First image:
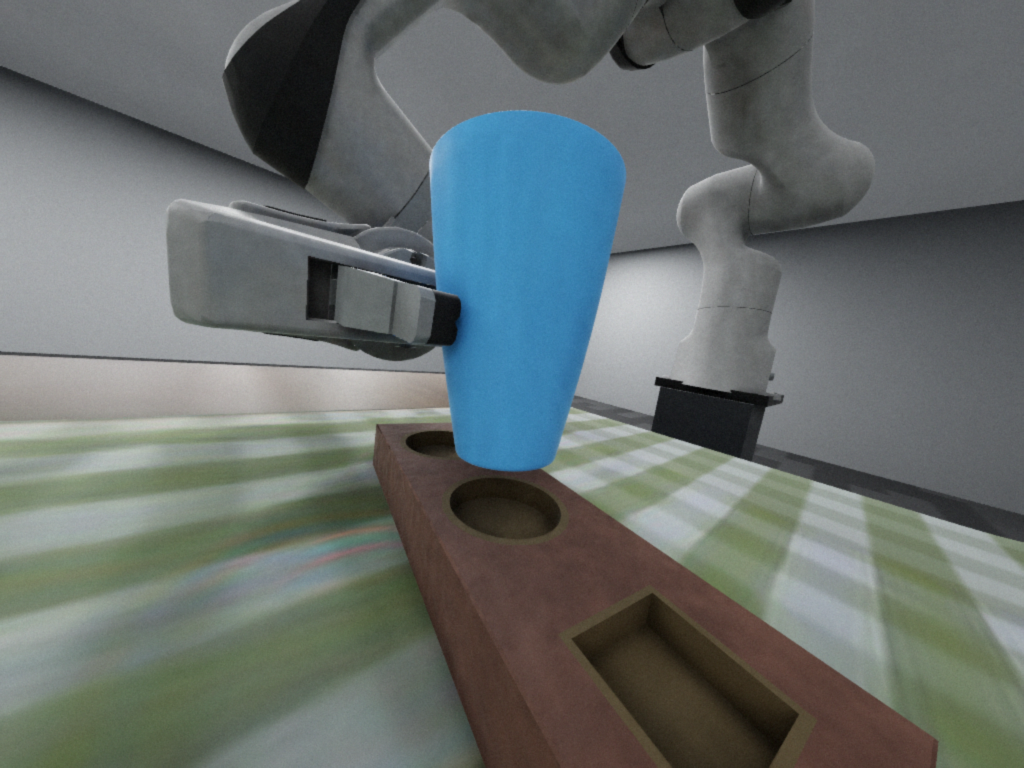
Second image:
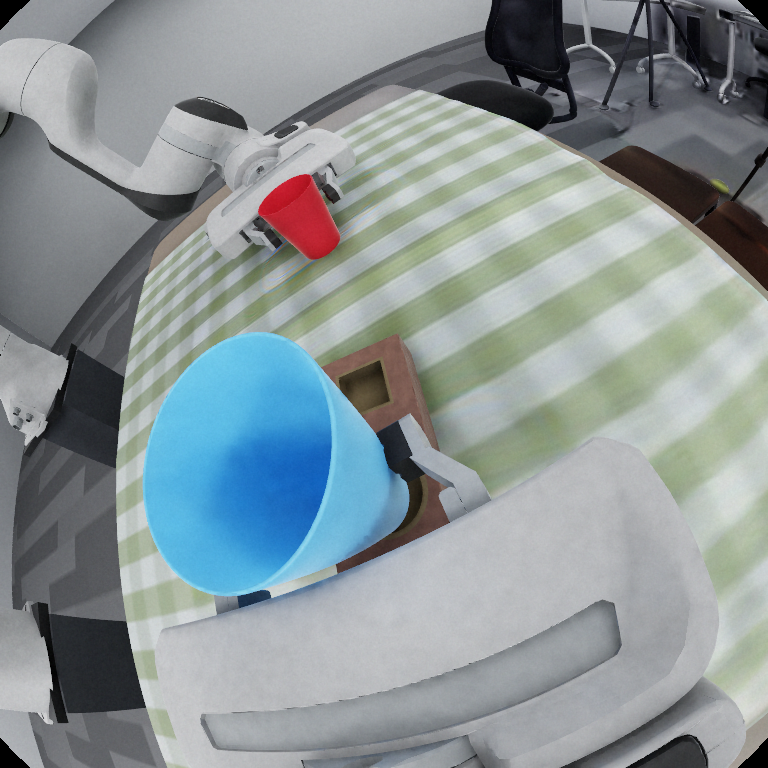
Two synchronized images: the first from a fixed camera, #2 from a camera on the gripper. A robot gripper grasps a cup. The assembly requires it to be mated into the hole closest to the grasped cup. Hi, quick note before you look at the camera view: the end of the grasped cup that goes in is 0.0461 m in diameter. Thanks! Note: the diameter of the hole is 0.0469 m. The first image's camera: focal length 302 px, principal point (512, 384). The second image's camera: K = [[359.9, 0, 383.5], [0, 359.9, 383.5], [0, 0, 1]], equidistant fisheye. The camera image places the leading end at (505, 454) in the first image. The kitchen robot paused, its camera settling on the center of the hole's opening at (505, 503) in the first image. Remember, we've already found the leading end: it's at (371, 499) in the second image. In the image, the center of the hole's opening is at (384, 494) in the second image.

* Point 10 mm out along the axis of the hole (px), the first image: (509, 480)
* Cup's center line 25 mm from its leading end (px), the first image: (509, 397)
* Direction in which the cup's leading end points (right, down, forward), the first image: [-0.08, 0.99, 0.08]
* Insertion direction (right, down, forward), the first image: [-0.14, 0.98, 0.13]
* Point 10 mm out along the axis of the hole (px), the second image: (376, 491)
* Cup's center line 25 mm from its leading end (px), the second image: (350, 494)
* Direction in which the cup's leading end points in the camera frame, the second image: [0.35, 0.38, 0.86]
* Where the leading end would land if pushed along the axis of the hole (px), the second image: (385, 504)
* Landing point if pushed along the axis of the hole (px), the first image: (499, 496)
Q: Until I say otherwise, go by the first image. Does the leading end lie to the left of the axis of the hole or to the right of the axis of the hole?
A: Left
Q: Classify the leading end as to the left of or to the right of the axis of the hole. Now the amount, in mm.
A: 3 mm left
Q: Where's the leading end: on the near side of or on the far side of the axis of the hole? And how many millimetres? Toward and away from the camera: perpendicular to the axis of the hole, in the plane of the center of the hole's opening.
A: 5 mm to the far side
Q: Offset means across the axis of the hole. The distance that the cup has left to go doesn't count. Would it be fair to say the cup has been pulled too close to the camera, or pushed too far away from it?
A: pushed
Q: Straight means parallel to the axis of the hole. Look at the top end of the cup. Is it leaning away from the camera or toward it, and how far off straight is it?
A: Away from the camera, 2.6 degrees
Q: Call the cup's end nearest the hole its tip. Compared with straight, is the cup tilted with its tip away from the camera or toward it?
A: It's tilted with its tip toward the camera.
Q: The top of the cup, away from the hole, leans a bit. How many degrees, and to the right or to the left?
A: 3.8° to the left
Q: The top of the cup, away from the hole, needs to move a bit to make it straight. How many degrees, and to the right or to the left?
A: 3.8° to the right
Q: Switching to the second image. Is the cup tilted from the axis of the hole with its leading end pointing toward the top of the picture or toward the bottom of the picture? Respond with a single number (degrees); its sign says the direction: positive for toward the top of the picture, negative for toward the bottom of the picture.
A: +2.5
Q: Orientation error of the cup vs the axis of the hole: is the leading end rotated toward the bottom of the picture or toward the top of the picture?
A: Up
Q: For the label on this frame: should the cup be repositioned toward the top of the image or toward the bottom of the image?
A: Top
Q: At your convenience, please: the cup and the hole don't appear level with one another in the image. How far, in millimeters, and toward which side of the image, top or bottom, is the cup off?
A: Toward the bottom, 5 mm
